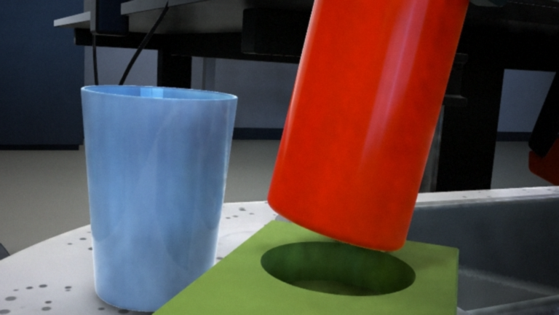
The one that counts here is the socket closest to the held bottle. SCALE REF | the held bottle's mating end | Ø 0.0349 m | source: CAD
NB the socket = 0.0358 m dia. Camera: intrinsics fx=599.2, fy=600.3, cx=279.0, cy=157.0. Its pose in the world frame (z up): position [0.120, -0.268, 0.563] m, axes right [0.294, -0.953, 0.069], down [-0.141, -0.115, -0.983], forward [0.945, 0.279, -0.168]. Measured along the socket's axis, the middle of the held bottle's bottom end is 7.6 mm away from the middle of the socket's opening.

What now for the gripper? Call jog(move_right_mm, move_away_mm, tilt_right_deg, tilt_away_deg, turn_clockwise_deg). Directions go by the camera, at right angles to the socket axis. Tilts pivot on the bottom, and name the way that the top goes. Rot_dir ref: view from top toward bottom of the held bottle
jog(1.8, -5.5, -13, -6, 0)
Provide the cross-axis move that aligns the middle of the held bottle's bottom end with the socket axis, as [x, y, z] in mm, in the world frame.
[-5.1, -2.8, 0.0]
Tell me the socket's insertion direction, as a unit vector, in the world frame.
[0.00, 0.00, -1.00]
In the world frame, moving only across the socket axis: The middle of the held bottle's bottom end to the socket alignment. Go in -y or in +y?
-y
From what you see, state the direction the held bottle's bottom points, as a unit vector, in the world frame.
[-0.14, 0.20, -0.97]
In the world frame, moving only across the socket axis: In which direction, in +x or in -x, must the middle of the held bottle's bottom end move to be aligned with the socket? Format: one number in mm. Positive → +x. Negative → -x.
-5.1
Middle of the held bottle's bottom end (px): (333, 226)
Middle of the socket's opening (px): (337, 265)
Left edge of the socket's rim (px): (261, 257)
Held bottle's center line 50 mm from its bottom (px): (400, 24)
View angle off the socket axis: 71°
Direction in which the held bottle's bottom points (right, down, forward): [-0.30, 0.95, 0.08]
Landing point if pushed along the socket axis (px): (330, 256)
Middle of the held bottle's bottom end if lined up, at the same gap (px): (340, 233)
